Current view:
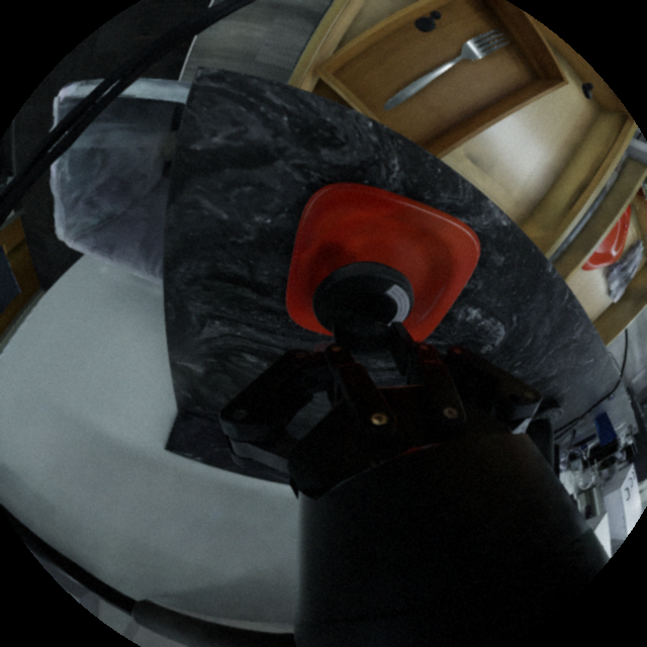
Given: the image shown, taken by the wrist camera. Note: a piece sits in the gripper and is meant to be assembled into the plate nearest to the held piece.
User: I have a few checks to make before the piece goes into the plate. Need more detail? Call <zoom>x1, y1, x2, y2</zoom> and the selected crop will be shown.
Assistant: <zoom>190, 70, 560, 440</zoom>
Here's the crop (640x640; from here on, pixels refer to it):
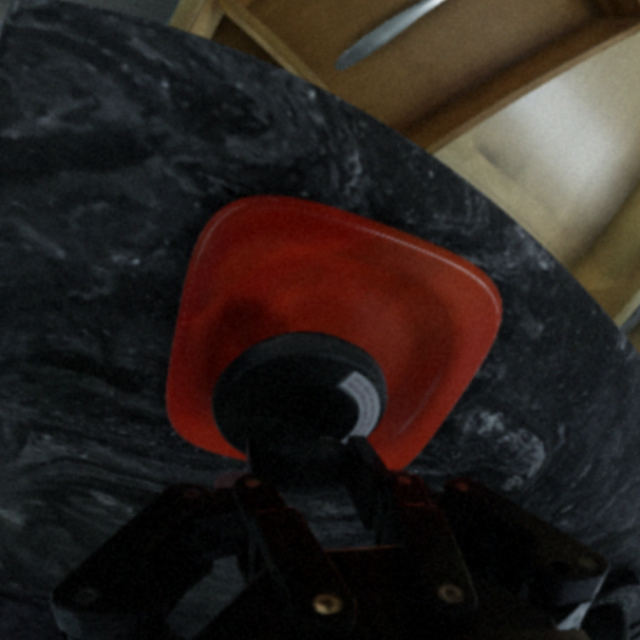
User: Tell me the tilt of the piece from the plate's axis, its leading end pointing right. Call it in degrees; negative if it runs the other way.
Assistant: -2.9
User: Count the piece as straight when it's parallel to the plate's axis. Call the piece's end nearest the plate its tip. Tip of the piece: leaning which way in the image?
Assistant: Left
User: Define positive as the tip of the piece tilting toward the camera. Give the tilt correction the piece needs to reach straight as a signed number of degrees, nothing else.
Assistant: -8.4
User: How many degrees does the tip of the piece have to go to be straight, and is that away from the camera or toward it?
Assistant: 8.4°, away from the camera
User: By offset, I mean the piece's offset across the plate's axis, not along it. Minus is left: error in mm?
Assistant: -15.1 mm
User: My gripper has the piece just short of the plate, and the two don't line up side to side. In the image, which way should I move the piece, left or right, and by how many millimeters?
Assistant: Right, 15.1 mm
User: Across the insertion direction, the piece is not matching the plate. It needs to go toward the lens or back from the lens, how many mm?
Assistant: Back from the lens, 7.4 mm.
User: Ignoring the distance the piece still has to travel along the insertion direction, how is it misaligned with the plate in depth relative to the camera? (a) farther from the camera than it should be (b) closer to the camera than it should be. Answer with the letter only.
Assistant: b
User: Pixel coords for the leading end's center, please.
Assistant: (298, 390)
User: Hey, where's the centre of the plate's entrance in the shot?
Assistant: (329, 373)
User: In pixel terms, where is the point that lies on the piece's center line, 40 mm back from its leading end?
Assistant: (309, 466)
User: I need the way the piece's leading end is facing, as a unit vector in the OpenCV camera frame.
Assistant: [-0.01, -0.79, 0.61]
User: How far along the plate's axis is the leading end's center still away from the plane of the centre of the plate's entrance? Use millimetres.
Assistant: 20.1 mm
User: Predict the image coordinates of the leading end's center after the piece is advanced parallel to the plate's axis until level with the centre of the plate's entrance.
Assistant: (296, 364)
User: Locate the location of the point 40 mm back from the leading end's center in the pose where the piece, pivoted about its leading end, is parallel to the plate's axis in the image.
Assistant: (302, 457)
